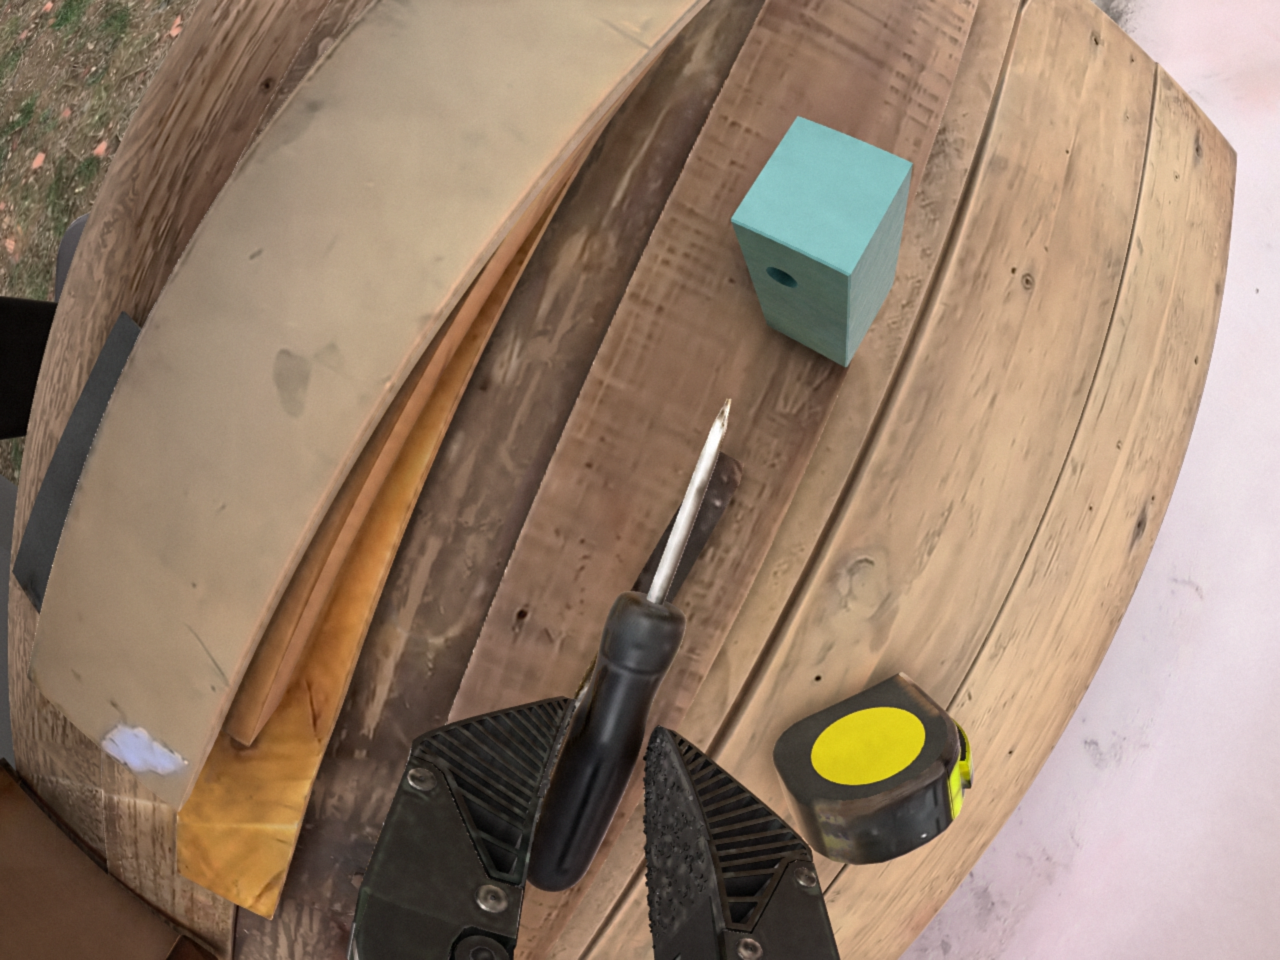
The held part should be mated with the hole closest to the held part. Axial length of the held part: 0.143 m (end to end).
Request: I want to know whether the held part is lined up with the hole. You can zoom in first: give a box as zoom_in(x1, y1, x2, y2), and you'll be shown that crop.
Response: zoom_in(580, 220, 940, 580)
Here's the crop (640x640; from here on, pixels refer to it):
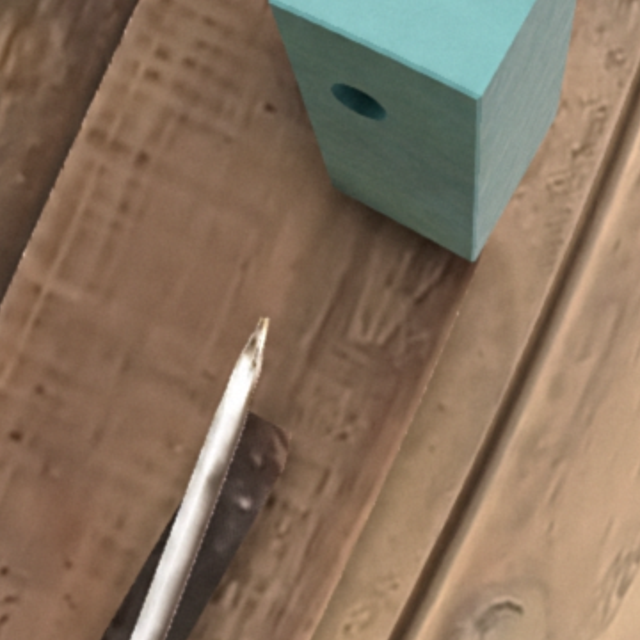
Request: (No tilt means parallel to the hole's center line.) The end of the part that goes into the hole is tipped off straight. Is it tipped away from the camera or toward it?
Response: away
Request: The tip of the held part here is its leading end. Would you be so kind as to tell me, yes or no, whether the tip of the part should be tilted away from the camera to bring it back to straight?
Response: No
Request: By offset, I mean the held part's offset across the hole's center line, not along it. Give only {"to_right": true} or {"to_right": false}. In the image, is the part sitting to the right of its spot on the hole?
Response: {"to_right": true}
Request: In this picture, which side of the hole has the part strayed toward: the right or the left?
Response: It has strayed toward the right.
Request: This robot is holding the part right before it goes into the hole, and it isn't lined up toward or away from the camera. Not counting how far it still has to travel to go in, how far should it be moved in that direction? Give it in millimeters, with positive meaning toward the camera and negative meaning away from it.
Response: -2.3 mm
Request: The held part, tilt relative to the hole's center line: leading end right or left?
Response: left
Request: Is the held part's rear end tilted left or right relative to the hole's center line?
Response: right
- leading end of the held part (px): (265, 317)
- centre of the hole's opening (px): (358, 102)
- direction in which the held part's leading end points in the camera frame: [0.35, -0.94, -0.01]
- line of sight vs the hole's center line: 72°
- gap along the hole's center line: 34.0 mm
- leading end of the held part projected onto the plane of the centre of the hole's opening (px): (388, 114)
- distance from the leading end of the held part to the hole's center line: 5.0 mm
